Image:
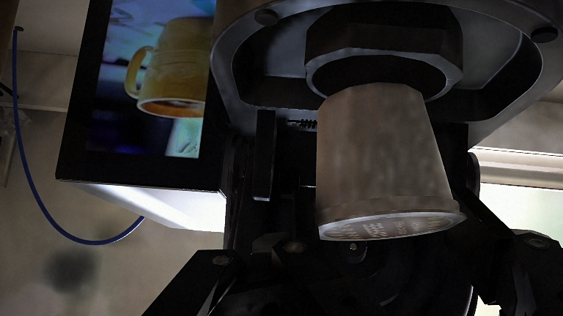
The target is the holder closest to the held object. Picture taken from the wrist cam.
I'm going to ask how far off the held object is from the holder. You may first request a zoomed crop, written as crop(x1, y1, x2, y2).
crop(230, 10, 480, 260)
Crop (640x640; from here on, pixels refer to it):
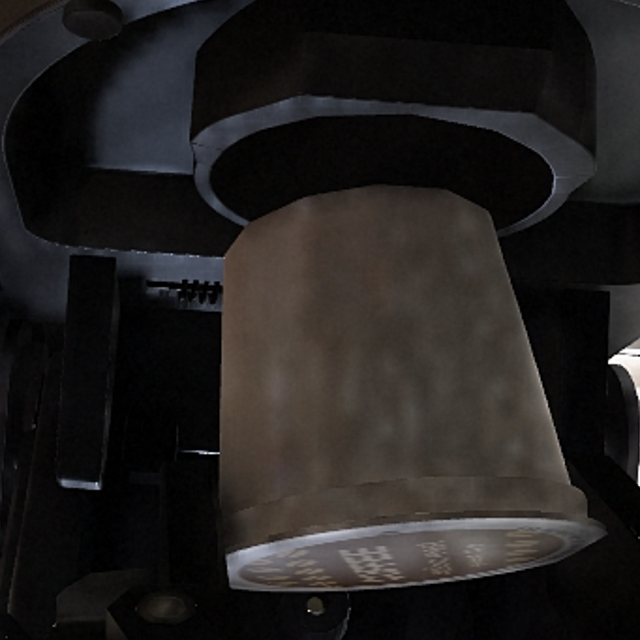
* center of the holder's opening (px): (377, 185)
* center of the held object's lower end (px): (356, 242)
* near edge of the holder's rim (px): (381, 108)
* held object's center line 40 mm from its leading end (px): (394, 527)
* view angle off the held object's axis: 67°
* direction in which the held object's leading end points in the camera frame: [-0.06, -0.95, 0.31]
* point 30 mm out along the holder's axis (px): (370, 397)
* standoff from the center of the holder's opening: 8 mm
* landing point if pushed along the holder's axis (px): (358, 191)
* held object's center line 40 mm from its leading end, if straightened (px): (346, 530)
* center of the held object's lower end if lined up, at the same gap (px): (375, 237)
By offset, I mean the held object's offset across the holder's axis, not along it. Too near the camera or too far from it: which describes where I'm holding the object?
Too far from it.
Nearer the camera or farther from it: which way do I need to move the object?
Nearer the camera.
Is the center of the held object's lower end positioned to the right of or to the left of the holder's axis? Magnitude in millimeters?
left, 3 mm
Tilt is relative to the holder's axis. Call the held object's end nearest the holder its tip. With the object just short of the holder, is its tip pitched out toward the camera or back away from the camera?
Back away from the camera
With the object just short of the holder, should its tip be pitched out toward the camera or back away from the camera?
Out toward the camera
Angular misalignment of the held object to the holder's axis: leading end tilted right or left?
left
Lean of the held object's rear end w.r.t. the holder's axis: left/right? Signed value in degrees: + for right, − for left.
+9
